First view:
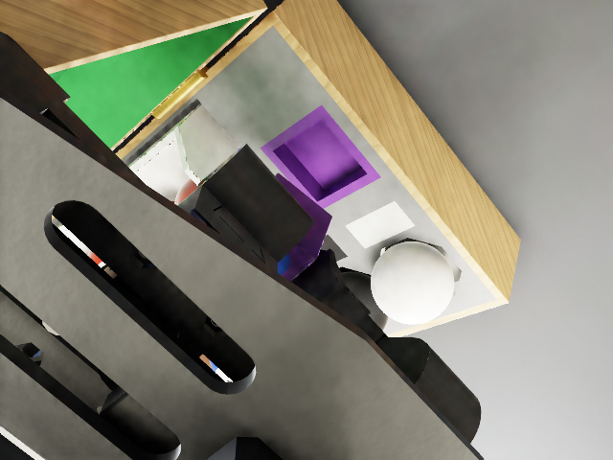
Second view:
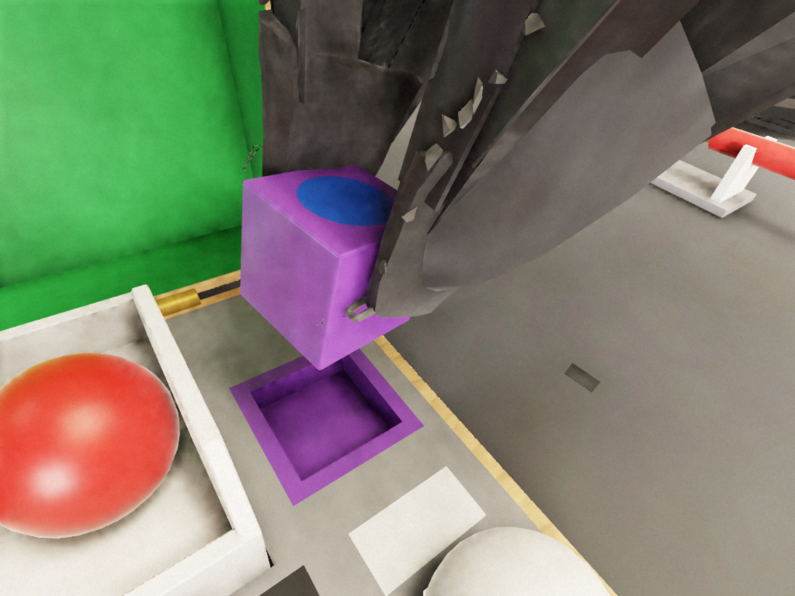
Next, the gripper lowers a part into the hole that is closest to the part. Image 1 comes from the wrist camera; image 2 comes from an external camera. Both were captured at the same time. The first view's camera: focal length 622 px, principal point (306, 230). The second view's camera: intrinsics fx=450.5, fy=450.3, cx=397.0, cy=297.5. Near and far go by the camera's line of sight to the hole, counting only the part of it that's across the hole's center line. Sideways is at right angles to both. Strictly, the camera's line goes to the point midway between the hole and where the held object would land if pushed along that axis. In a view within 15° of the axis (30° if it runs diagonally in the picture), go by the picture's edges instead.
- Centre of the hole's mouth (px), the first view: (319, 162)

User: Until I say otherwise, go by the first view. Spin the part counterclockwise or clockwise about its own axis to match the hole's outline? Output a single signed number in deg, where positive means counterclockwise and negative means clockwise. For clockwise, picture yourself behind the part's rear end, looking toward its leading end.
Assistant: -11

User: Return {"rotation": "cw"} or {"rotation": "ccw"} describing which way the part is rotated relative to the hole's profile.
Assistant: {"rotation": "ccw"}

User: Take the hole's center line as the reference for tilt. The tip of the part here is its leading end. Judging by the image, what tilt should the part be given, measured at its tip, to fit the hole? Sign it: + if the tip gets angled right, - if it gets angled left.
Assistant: 4°

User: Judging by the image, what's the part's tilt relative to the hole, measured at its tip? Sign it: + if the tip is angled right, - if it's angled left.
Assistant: -4°
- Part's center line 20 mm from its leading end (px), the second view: (344, 210)
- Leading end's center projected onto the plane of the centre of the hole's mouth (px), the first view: (320, 162)
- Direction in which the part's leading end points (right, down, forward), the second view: [-0.23, 0.76, 0.60]
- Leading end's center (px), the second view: (327, 308)
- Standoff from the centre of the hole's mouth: 31 mm
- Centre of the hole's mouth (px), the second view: (325, 406)

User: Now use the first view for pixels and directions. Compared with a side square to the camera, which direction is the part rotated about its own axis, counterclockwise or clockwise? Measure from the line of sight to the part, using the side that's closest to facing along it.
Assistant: Clockwise

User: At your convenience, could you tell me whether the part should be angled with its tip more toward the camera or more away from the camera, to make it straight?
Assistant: Toward
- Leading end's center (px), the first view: (285, 214)
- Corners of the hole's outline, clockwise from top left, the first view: (272, 150), (321, 117), (367, 175), (317, 202)
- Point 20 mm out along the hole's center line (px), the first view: (297, 194)
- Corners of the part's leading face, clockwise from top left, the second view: (238, 294), (333, 259), (410, 321), (318, 373)
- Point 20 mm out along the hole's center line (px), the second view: (325, 348)
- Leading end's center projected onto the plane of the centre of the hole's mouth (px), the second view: (327, 407)
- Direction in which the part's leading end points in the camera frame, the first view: [0.25, -0.57, 0.79]
